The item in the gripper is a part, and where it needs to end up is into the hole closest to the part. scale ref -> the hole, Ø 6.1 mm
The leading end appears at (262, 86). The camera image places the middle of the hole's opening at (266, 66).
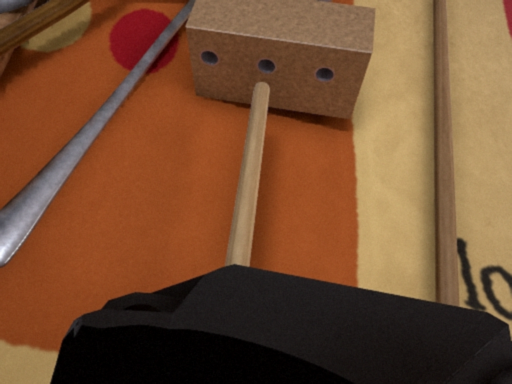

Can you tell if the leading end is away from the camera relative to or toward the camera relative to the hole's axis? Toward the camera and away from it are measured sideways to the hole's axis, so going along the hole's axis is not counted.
toward

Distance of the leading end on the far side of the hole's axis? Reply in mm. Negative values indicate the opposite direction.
-4.7

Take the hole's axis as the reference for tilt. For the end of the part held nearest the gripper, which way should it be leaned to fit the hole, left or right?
left

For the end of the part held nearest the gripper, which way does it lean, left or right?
right

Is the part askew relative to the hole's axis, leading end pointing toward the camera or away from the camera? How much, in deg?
away, 2.0 degrees

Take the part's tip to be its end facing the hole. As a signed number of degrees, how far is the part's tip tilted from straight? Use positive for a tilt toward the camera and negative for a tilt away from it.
-2.0°

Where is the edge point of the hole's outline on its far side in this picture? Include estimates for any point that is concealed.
(265, 72)

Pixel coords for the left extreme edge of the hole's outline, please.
(258, 64)

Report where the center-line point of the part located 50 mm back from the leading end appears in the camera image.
(243, 220)

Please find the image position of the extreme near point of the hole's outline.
(268, 59)

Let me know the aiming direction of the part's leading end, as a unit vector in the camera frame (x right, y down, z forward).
[0.11, -0.85, 0.52]

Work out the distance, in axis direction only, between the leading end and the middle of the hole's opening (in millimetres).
14.3 mm

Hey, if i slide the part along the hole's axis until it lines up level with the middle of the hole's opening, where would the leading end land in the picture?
(269, 56)
